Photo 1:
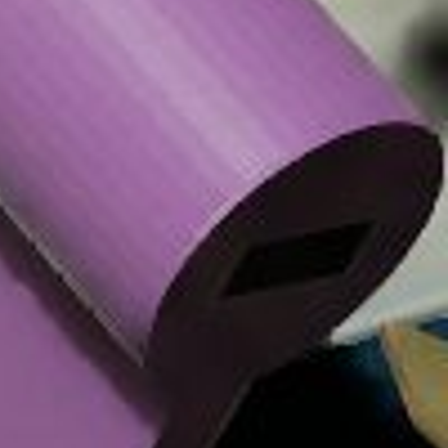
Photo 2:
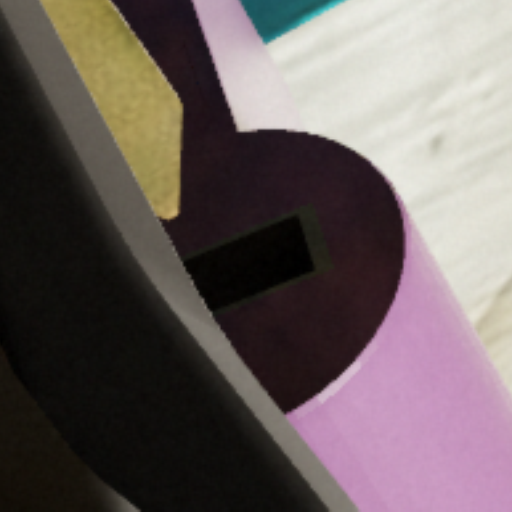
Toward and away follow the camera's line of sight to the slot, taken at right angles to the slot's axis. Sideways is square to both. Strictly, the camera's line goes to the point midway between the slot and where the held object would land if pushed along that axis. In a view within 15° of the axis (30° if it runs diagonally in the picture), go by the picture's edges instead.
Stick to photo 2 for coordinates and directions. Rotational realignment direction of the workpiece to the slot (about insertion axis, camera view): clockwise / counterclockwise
clockwise

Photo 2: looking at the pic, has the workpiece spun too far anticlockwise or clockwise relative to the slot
anticlockwise

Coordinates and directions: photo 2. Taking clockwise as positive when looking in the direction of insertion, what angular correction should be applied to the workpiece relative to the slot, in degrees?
10.8°

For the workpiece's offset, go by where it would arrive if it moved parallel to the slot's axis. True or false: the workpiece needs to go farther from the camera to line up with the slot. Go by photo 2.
True

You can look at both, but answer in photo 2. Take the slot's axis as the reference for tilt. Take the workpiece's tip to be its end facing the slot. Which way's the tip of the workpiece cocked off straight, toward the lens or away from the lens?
Away
